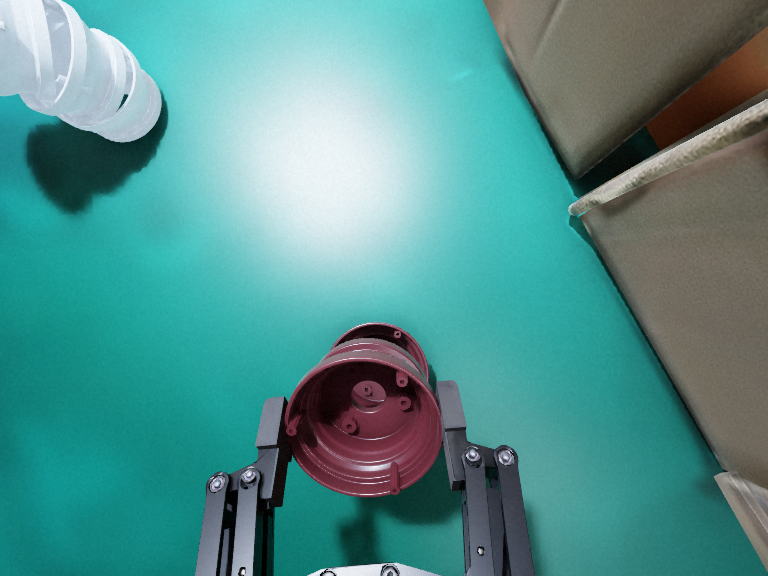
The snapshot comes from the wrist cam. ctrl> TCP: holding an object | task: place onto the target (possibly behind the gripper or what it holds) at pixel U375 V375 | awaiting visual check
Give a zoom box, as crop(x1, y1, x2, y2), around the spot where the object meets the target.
crop(260, 300, 480, 520)
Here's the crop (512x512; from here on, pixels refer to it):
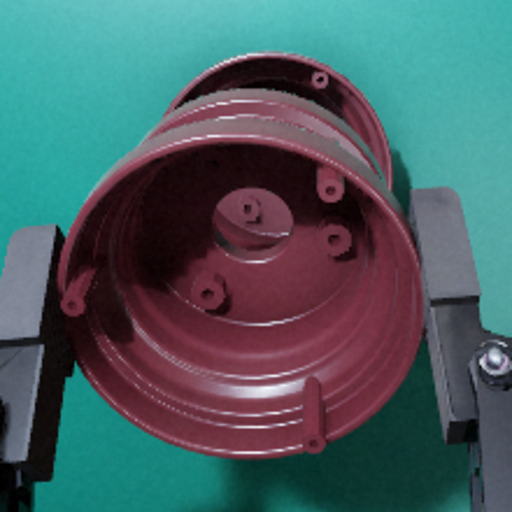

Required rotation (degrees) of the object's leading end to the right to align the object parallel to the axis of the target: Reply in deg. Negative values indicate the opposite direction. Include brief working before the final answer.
Leading end at (254, 215)
30 mm back along its center line: (238, 316)
If it were straight, that would be at (237, 266)
The difference has a component of 0.0 px to the right
At about 6.38 px/mm, that's 0.0 / 6.38 = 0.0 mm
Its back end leans asin(0.0 / 30) = 0° that way
So: 0

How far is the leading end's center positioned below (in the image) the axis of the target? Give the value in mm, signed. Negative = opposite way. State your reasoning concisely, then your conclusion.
Leading end at (254, 215), target at (269, 175)
Gap along the axis ≈ 37.1 mm
Pushed straight on, it lands at (267, 174)
Its miss has a component of 0.8 px toward the top of the picture
Scale that way ≈ 4.18 px/mm
Offset = 0.8 / 4.18 = 0.2 mm
So: -0.2

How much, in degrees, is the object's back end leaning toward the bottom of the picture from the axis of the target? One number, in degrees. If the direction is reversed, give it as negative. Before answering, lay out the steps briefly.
Leading end at (254, 215)
30 mm back along its center line: (238, 316)
If it were straight, that would be at (237, 266)
The difference has a component of 52.7 px toward the bottom of the picture
At about 6.51 px/mm, that's 52.7 / 6.51 = 8.1 mm
Its back end leans asin(8.1 / 30) = 16° that way, so its leading end points toward the top of the picture
So: +16
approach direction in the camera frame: [0.04, 0.04, 1.00]
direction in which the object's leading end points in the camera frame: [0.04, -0.23, 0.97]
